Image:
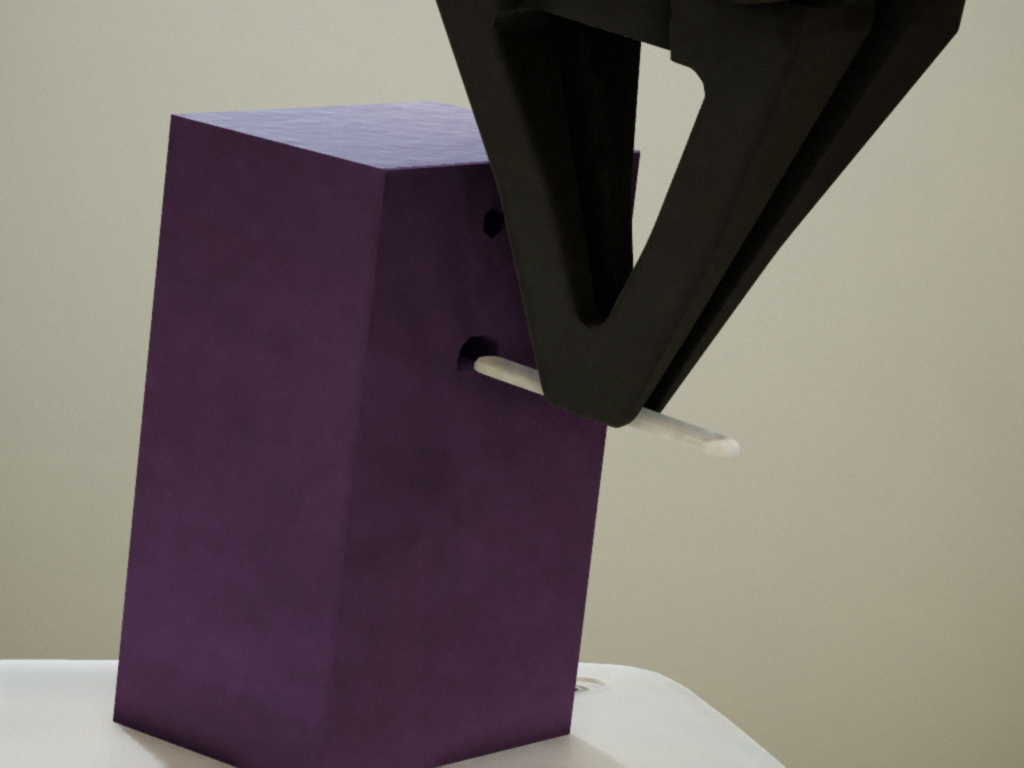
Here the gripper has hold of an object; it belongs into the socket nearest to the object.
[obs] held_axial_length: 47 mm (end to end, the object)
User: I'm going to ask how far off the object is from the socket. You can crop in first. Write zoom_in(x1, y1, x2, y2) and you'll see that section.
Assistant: zoom_in(350, 240, 550, 440)
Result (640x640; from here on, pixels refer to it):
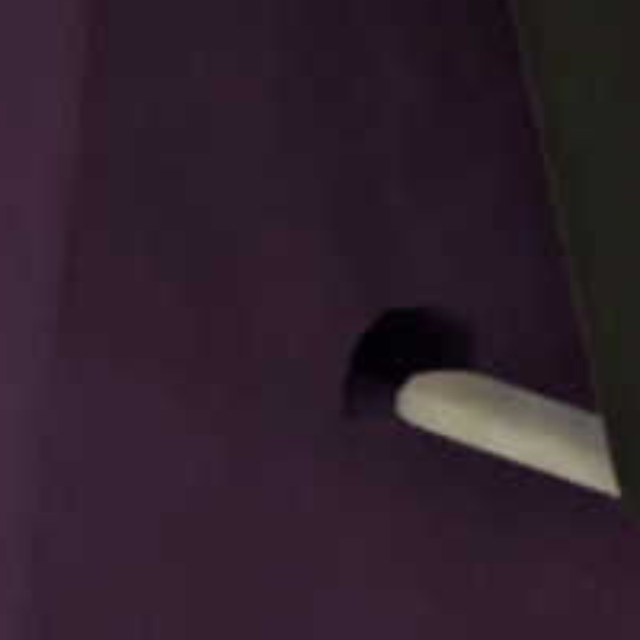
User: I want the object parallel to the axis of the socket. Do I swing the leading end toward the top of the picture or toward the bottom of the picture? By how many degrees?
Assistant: Down, 3 degrees
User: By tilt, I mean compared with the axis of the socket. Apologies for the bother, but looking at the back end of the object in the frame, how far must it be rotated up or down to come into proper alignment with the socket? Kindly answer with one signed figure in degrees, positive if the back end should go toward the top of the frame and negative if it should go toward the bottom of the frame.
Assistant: +3°
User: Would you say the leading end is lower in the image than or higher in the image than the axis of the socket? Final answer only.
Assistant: Lower
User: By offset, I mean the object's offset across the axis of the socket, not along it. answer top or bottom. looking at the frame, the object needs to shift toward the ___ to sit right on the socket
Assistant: top
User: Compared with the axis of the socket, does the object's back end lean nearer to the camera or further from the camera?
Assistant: Further
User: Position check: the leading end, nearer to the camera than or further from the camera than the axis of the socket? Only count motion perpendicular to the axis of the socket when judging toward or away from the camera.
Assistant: Nearer
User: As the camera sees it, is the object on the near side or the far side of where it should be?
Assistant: the near side
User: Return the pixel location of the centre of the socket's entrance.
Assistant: (412, 359)
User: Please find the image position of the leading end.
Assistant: (409, 382)
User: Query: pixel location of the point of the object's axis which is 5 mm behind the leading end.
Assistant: (495, 412)
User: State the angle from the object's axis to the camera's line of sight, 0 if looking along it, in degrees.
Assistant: 60 degrees
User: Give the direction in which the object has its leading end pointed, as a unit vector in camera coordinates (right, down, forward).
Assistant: [-0.82, -0.29, 0.50]
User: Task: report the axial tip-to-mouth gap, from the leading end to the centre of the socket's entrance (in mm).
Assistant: 4 mm
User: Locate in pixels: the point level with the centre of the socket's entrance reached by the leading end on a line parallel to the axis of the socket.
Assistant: (351, 365)
